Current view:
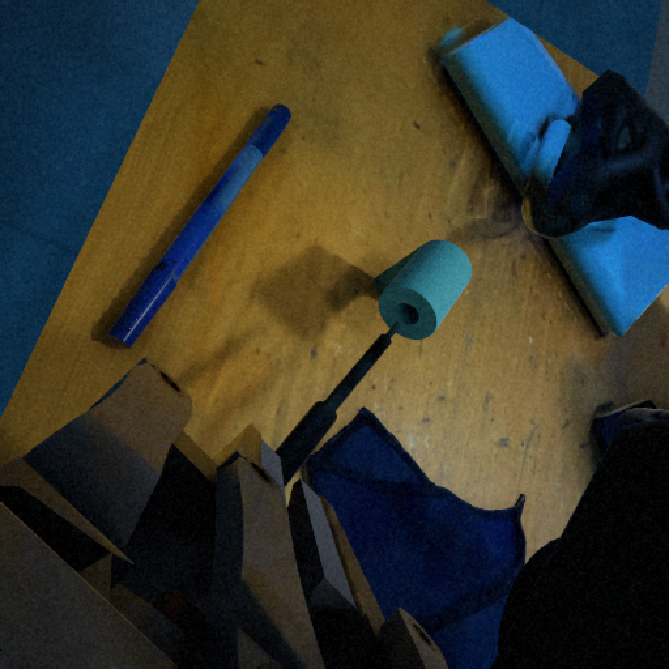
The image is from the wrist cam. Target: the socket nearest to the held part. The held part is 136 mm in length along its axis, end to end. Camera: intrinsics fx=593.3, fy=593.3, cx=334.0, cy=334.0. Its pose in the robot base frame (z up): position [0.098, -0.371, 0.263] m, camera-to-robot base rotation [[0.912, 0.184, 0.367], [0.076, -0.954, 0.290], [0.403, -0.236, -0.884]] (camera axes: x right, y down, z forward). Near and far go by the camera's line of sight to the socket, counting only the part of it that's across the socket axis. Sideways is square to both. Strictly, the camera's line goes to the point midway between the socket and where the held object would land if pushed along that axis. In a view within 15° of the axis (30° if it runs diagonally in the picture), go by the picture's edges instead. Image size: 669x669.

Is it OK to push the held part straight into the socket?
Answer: Yes. It's lined up and straight, so guide it straight in.
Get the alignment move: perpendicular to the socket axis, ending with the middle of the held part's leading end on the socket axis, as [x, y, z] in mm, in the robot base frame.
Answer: [0.2, -0.1, 0.2]
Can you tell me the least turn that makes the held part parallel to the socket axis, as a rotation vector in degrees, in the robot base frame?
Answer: [-1, 1, 1]
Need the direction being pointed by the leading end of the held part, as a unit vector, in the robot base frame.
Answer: [0.60, 0.78, -0.20]
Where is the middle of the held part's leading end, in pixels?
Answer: (398, 324)
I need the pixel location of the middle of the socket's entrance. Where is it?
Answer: (406, 313)
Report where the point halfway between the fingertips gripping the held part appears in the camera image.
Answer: (263, 495)
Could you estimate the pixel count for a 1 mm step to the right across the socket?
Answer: 2.8
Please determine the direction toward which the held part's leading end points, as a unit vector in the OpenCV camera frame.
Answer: [0.53, -0.58, 0.62]
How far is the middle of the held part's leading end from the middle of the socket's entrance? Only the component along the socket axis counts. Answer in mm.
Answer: 6.5 mm
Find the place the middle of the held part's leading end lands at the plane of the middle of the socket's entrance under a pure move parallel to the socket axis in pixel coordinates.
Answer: (406, 313)
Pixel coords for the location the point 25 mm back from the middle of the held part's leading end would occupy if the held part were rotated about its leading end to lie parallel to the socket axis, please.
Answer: (363, 368)
